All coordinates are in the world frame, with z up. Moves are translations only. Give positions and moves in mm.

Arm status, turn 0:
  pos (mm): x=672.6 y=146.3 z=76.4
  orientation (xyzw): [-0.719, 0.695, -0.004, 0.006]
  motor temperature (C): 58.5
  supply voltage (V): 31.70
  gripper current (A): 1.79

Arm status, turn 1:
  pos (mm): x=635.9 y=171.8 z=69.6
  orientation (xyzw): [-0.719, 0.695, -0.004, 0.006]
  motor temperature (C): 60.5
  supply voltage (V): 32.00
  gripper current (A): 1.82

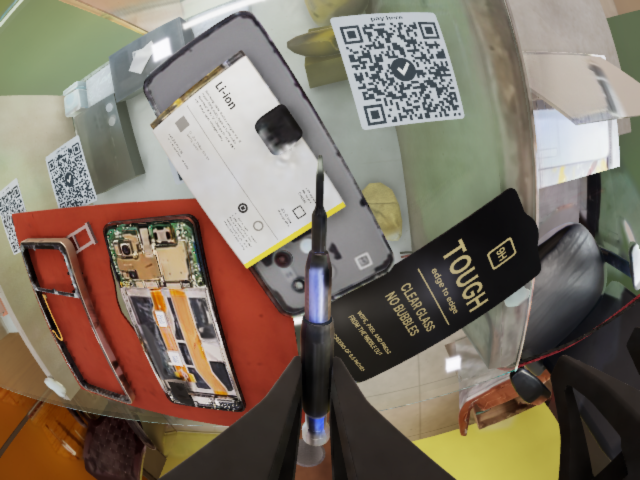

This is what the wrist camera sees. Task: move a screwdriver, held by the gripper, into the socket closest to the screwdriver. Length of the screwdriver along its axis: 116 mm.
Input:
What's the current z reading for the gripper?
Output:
69.6
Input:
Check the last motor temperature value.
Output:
60.5 C
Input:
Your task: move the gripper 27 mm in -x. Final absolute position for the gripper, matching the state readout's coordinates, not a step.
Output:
x=608.9 y=171.8 z=69.6
